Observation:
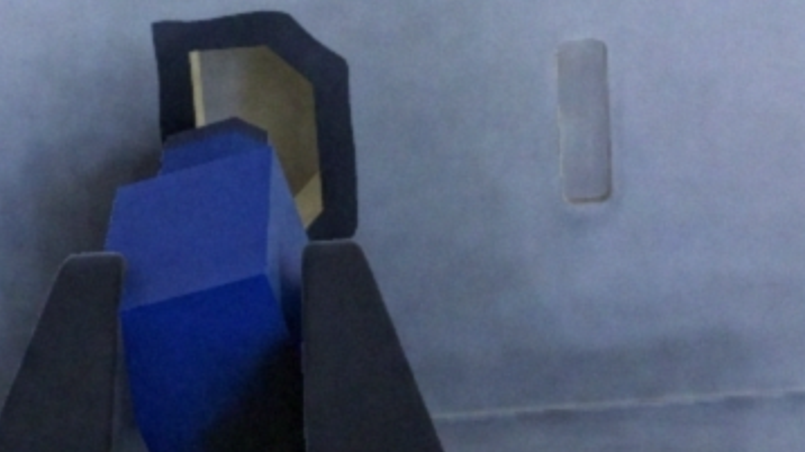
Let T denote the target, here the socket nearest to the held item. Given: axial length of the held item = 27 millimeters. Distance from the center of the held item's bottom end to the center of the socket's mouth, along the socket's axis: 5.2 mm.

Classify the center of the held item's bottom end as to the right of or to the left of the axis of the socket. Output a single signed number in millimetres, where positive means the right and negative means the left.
-0.5
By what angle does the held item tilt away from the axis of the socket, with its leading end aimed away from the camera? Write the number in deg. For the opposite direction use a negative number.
-12
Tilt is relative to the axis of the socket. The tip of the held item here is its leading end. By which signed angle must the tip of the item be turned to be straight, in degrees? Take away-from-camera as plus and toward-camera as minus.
+12°
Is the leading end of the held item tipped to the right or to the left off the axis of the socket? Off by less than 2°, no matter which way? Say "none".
none
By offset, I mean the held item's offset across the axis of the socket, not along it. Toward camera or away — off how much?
2.9 mm away from the camera.
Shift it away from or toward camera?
Toward
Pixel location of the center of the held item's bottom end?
(246, 210)
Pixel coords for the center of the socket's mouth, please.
(255, 156)
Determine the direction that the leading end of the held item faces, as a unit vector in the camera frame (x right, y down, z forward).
[0.02, -0.42, 0.91]
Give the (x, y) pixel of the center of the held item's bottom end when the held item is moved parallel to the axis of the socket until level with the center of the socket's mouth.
(247, 189)
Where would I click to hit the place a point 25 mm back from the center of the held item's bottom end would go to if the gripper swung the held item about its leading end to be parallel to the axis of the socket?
(239, 337)
